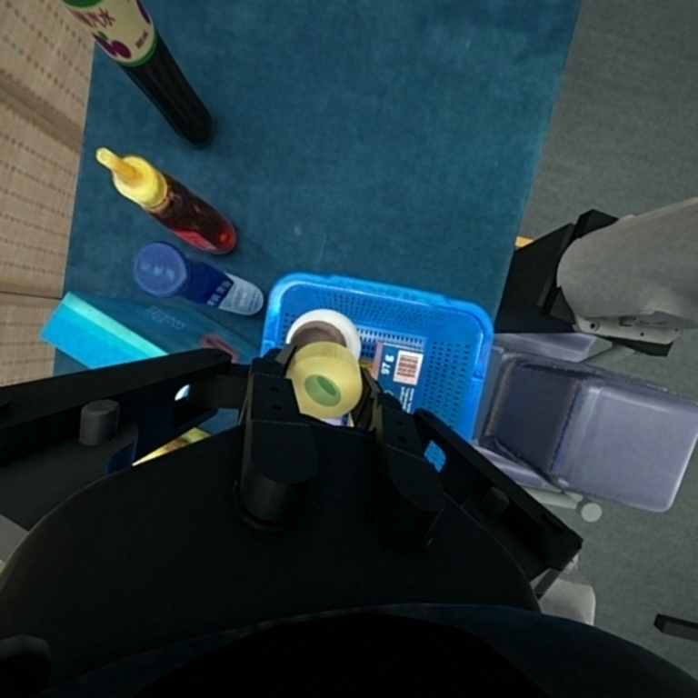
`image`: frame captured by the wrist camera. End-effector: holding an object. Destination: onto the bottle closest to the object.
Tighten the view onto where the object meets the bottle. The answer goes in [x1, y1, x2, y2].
[250, 310, 400, 460]
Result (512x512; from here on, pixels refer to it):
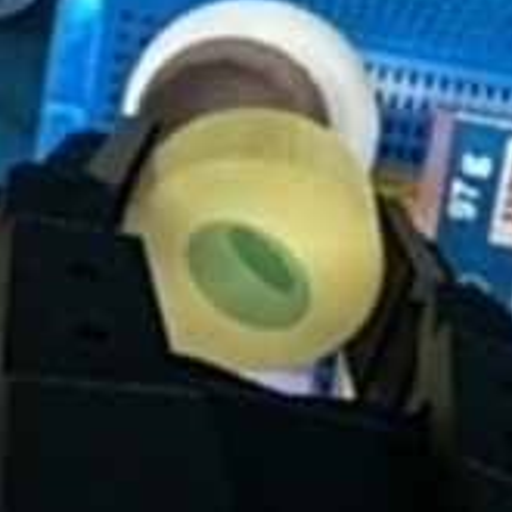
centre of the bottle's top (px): x=220, y=141
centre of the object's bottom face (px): x=256, y=211
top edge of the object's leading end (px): x=252, y=104
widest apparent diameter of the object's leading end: 237 px
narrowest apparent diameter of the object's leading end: 198 px
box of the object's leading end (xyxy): [137, 105, 373, 303]
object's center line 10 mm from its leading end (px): x=253, y=246
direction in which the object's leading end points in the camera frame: [-0.04, -0.46, 0.89]
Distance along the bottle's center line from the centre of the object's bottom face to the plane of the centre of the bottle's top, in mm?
Unclear from nearly end-on: about 12 to 27 mm. A look from the side would settle it.
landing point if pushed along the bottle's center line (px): x=265, y=197
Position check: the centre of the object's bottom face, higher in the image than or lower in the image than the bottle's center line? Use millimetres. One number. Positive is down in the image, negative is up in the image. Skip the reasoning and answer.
10.7
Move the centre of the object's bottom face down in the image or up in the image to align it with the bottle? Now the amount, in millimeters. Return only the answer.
10.7 mm up
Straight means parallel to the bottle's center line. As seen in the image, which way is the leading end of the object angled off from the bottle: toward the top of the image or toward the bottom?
top
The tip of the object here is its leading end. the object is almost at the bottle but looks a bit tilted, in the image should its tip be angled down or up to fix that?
its tip should be angled down.
